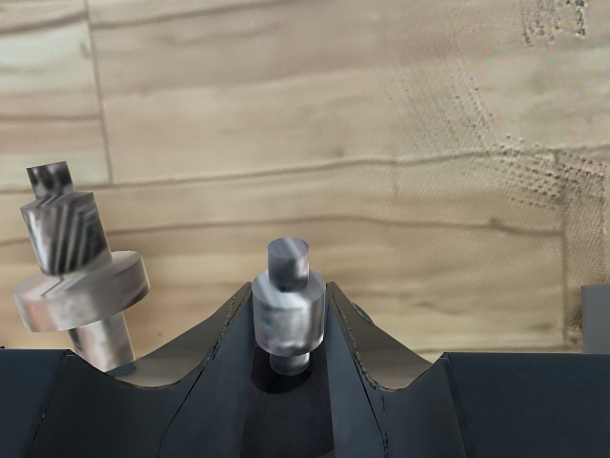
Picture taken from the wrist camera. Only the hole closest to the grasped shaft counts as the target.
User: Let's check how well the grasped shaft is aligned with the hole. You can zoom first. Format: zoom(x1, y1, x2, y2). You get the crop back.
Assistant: zoom(90, 168, 380, 458)
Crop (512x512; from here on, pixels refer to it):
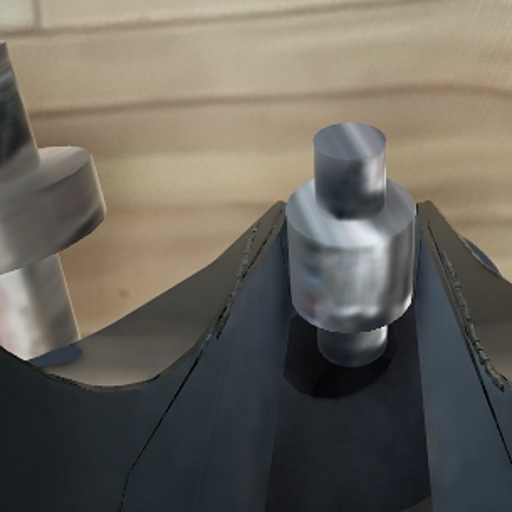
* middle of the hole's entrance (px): (337, 342)
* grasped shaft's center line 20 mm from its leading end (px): (351, 254)
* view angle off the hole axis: 38°
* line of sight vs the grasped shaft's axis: 47°
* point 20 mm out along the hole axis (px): (312, 276)
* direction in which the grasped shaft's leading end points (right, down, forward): [0.00, 0.88, 0.47]
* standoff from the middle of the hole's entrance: 4 mm
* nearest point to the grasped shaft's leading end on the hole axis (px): (332, 329)
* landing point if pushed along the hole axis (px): (357, 355)

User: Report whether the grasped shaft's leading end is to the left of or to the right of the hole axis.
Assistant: right

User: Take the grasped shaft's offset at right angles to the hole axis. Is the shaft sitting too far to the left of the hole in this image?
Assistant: No

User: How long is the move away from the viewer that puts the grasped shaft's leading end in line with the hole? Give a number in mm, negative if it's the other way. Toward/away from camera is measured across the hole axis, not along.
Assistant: +4

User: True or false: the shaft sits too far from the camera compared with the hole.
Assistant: False

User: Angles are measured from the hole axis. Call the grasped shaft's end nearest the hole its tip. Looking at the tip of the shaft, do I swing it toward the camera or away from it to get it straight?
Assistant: Away

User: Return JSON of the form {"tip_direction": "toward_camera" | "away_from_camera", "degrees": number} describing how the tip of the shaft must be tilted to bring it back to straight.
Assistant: {"tip_direction": "away_from_camera", "degrees": 7}

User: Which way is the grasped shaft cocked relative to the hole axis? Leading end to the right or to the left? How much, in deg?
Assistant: 14° left

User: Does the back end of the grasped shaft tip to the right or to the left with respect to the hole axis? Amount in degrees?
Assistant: 14° right
